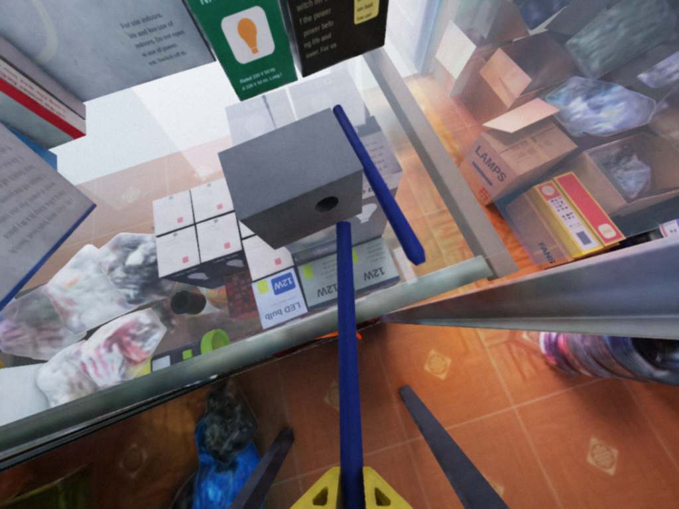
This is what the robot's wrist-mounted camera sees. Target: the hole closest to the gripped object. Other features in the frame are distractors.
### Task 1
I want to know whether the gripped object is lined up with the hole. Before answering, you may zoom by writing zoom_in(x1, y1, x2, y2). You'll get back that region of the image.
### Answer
zoom_in(300, 190, 400, 290)
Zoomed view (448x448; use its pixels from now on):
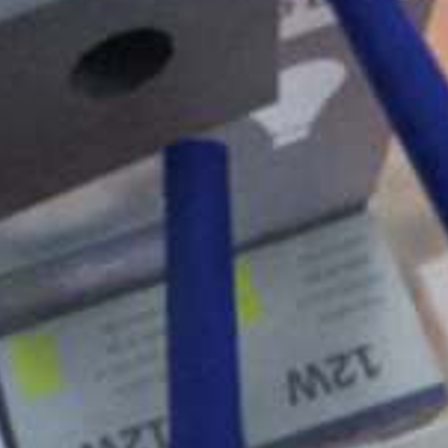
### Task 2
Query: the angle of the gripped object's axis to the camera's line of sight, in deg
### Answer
69.8
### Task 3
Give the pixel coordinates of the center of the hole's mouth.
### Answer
(121, 64)
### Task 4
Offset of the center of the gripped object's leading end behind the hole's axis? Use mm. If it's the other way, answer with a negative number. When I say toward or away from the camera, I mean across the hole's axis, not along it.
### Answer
+2.5
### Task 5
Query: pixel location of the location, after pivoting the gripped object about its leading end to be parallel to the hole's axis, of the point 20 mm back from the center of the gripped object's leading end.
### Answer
(265, 296)
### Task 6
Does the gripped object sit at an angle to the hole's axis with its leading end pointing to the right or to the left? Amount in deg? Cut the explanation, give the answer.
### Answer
21.9° right
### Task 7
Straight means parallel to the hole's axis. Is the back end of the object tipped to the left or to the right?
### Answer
left
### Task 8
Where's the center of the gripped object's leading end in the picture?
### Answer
(196, 150)
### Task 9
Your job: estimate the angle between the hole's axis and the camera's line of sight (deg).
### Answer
60.1
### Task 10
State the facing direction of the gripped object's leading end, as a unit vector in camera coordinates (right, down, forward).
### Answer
[-0.03, -0.98, 0.21]
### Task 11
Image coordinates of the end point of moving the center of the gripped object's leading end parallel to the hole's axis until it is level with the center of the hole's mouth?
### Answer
(153, 60)
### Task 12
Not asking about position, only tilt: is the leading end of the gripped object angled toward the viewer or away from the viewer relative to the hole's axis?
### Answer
toward
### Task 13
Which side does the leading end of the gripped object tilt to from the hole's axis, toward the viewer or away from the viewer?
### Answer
toward
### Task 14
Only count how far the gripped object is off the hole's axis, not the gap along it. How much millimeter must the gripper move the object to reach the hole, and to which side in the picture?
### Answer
3.8 mm to the left
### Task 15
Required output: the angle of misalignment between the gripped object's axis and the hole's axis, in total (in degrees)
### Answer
22.0
